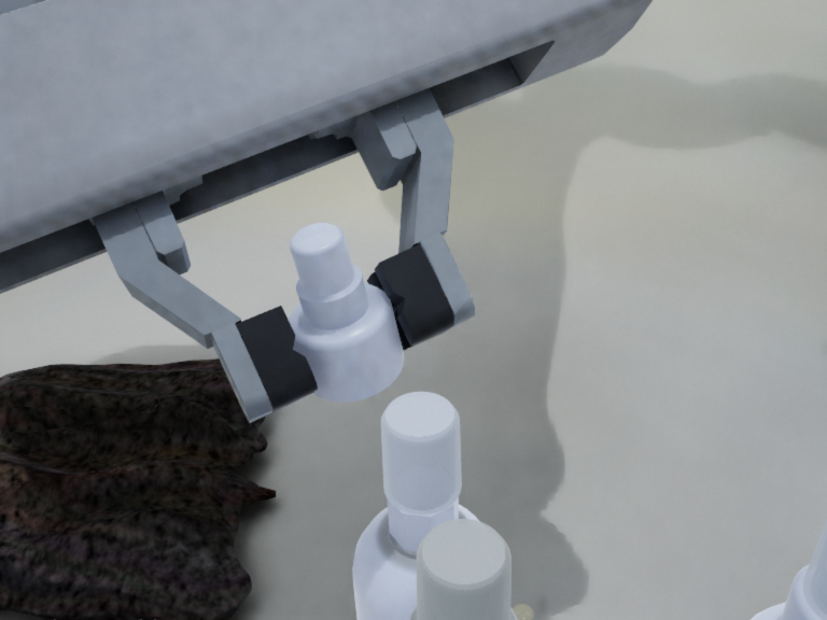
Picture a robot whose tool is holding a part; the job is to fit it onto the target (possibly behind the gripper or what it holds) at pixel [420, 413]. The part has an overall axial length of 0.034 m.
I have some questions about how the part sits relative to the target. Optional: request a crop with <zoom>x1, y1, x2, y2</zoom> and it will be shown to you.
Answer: <zoom>200, 160, 580, 540</zoom>
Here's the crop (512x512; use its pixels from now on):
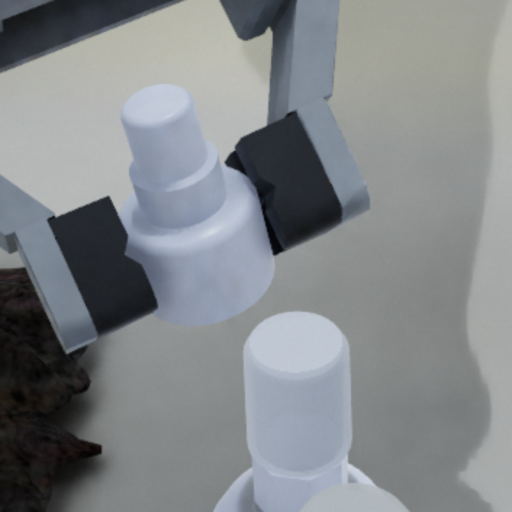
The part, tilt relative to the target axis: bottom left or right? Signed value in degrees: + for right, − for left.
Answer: 8
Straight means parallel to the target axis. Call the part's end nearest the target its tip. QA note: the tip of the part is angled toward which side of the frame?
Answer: Right
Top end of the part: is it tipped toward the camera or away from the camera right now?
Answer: toward
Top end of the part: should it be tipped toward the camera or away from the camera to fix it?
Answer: away
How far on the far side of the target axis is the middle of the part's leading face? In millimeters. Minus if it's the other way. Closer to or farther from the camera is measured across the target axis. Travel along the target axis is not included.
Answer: 2.7
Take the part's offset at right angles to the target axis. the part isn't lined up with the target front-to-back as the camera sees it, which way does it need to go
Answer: forward, toward the camera
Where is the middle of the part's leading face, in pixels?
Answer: (207, 276)
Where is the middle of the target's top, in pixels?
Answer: (295, 340)
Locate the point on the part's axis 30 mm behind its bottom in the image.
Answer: (161, 124)
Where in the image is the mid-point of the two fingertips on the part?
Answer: (222, 288)
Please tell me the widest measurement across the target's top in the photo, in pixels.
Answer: 100 px
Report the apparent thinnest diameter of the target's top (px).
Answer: 65 px
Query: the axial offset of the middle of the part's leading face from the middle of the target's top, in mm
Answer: 12.3 mm
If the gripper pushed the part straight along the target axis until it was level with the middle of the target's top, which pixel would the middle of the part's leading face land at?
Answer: (212, 335)
